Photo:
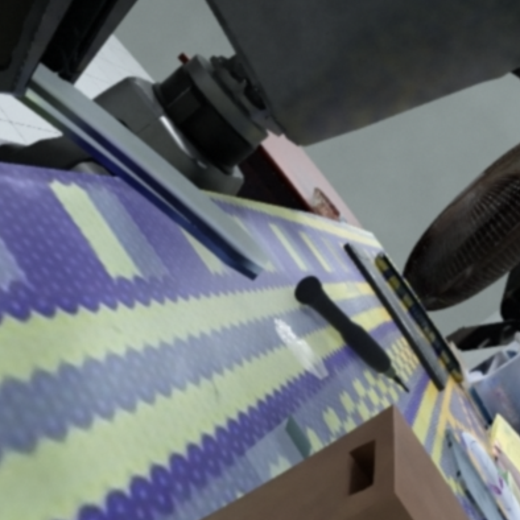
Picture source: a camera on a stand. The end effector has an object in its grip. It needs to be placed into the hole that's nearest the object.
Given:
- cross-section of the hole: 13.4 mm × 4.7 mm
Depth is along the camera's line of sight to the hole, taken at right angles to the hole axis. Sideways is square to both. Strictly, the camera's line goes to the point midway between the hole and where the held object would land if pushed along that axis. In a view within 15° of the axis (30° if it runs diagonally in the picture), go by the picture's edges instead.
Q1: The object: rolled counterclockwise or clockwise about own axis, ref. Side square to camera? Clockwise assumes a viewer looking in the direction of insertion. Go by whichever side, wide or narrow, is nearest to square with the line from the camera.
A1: Clockwise
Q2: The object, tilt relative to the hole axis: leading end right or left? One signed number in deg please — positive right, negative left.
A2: 9.4
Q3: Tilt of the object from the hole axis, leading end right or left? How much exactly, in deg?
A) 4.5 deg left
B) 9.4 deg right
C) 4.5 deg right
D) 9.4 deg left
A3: B
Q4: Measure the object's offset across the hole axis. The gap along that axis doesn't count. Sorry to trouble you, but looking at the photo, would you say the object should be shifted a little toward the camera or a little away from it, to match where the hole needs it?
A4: away
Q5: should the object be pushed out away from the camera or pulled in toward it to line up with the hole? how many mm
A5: pushed out away from the camera, 8 mm
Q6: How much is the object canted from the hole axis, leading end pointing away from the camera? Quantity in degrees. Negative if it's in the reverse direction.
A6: -1.3
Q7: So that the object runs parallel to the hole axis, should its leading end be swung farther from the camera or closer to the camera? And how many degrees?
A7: 1.3 deg farther
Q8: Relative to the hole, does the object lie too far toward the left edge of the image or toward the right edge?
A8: It lies too far toward the right edge.
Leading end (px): (262, 269)
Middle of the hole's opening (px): (360, 467)
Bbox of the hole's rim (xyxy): [343, 440, 375, 497]
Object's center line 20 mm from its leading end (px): (127, 155)
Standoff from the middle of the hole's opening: 29 mm
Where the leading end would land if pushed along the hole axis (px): (405, 463)
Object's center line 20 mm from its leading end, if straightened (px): (146, 134)
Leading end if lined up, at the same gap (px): (226, 291)
